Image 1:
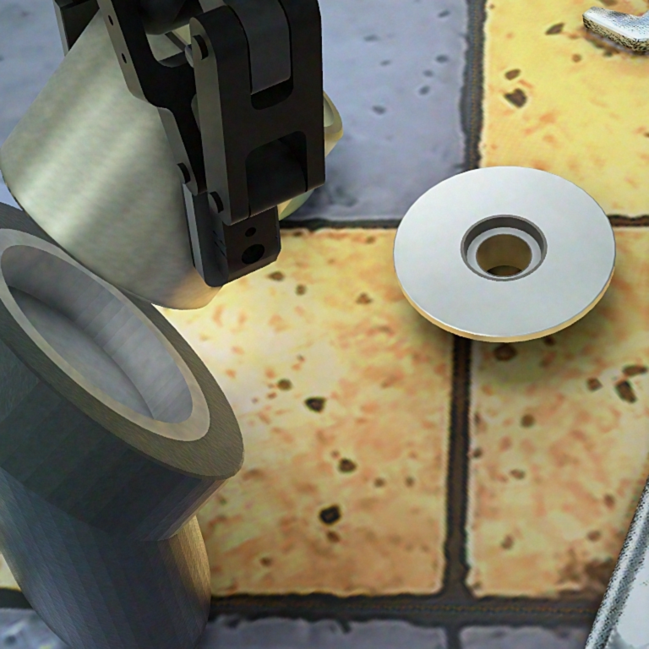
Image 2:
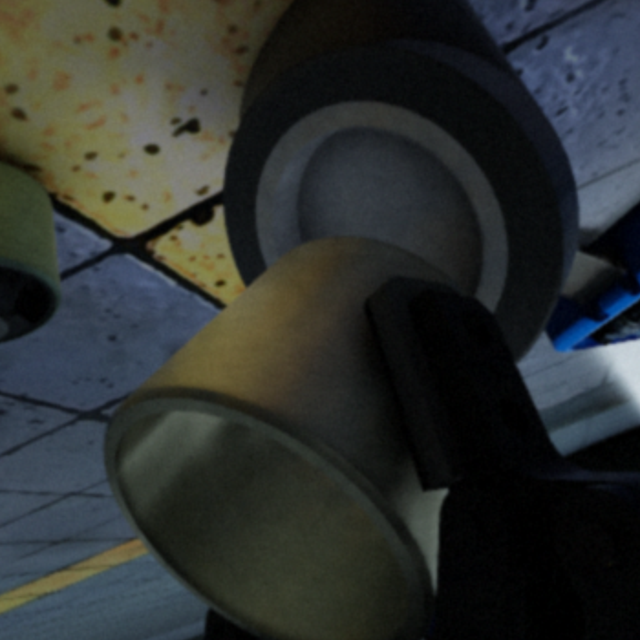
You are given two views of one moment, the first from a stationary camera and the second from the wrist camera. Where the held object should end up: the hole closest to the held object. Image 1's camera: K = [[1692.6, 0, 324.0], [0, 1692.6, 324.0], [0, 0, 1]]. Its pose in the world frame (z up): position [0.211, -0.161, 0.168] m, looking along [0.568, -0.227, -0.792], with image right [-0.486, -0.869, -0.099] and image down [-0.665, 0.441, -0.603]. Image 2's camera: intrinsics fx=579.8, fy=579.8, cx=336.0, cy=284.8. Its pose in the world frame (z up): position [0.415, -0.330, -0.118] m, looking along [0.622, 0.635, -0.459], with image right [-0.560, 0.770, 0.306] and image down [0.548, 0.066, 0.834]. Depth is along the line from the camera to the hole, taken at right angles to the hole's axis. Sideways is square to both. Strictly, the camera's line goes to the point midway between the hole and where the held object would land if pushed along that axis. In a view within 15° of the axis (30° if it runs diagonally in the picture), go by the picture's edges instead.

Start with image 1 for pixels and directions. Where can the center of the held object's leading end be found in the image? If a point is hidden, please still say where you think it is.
(106, 225)

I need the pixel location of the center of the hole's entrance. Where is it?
(99, 332)

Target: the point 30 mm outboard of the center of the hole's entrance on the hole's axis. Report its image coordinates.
(169, 257)

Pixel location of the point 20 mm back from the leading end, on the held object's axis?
(148, 169)

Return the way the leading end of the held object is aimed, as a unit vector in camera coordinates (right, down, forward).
[-0.61, 0.73, 0.32]

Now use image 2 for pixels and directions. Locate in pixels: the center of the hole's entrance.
(368, 244)

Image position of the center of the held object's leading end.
(369, 353)

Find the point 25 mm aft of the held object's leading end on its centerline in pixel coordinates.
(330, 415)

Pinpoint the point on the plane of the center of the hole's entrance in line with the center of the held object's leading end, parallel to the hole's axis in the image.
(411, 307)

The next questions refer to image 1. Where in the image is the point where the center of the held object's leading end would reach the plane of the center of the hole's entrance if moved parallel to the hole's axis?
(38, 300)

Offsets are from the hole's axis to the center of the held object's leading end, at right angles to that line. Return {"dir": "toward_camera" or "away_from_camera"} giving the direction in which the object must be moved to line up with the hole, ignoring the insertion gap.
{"dir": "away_from_camera"}

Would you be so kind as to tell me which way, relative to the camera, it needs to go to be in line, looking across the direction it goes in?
Away from the camera

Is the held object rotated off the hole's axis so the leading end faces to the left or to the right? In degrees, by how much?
5 degrees right

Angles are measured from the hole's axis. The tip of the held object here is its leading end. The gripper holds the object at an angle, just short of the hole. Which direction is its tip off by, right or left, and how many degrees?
Right, 5 degrees

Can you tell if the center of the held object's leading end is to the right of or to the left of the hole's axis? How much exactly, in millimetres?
18.4 mm left

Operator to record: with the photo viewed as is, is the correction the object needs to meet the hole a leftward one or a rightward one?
Rightward

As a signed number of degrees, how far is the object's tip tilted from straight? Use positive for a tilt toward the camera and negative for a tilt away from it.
-5°

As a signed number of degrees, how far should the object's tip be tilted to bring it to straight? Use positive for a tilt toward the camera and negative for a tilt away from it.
+5°

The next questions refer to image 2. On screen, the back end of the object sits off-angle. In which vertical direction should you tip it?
Up

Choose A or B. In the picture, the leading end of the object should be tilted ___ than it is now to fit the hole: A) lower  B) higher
A
